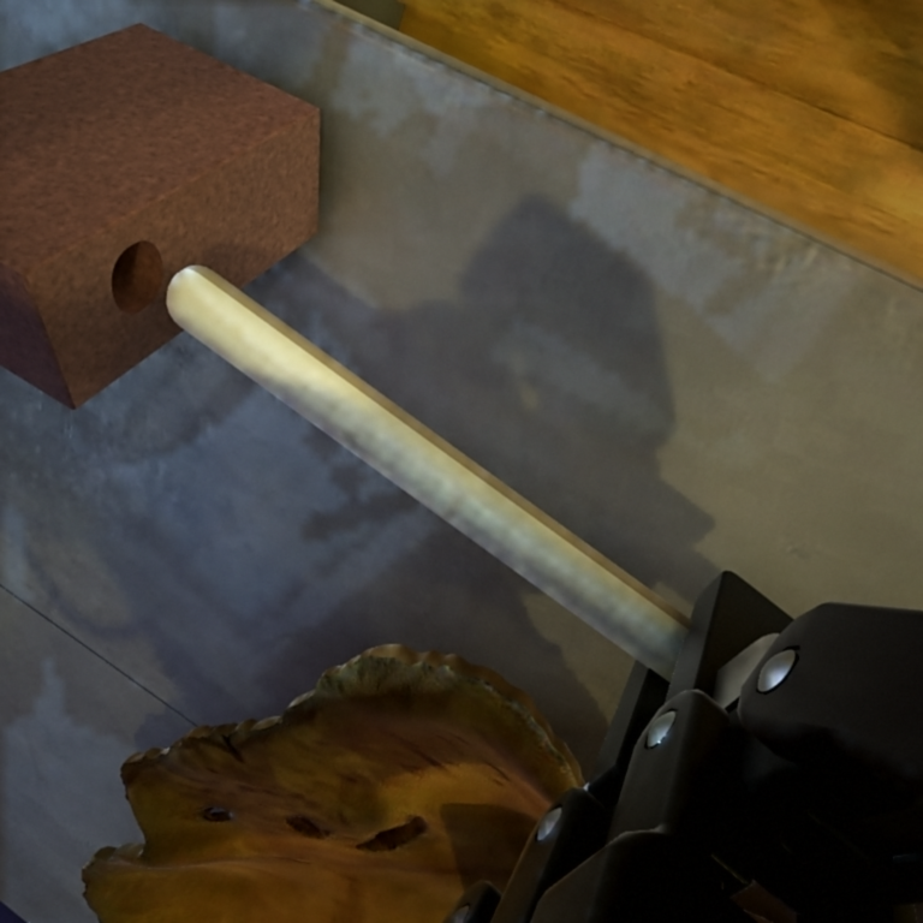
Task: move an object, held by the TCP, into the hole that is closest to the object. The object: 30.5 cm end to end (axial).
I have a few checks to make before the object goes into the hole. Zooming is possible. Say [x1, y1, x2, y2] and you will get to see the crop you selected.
[20, 100, 390, 470]
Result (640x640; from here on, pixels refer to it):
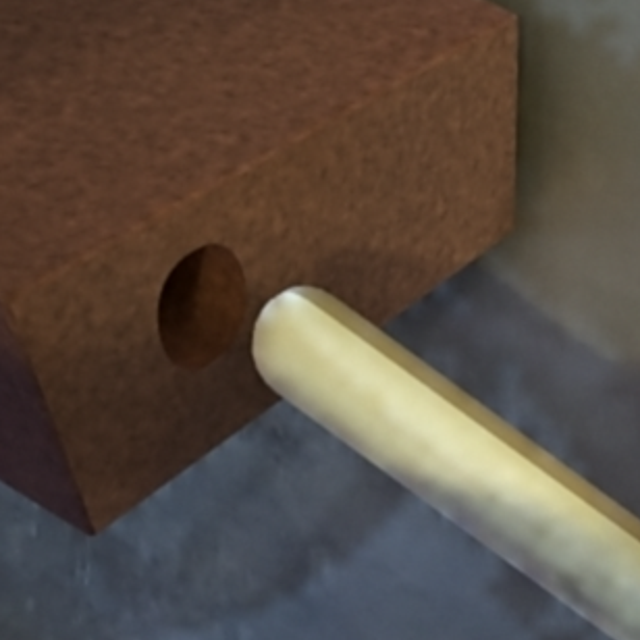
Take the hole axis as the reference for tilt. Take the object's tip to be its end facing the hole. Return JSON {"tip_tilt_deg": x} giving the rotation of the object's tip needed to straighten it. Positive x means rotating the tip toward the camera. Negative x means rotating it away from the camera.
{"tip_tilt_deg": -9.5}
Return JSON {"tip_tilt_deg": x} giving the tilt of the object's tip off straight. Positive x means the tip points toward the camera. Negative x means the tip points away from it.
{"tip_tilt_deg": 9.5}
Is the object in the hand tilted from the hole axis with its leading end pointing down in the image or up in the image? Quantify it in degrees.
Up, 6.0°
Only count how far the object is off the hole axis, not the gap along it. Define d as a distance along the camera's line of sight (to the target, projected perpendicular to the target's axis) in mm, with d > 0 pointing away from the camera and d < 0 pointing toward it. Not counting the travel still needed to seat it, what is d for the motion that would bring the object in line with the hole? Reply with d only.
6
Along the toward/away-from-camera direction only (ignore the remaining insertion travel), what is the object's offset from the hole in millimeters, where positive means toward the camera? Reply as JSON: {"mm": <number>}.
{"mm": 6}
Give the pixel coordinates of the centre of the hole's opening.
[203, 308]
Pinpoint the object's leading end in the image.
[270, 320]
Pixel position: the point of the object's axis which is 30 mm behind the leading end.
[537, 510]
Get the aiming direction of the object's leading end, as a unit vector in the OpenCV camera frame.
[-0.82, -0.58, 0.02]
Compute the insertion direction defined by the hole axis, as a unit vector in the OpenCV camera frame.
[-0.86, -0.48, 0.18]
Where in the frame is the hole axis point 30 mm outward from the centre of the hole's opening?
[453, 449]
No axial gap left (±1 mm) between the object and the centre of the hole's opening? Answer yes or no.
No
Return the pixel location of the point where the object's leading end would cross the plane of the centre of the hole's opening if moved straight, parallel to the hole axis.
[176, 268]
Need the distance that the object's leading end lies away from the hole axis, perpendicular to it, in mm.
6 mm
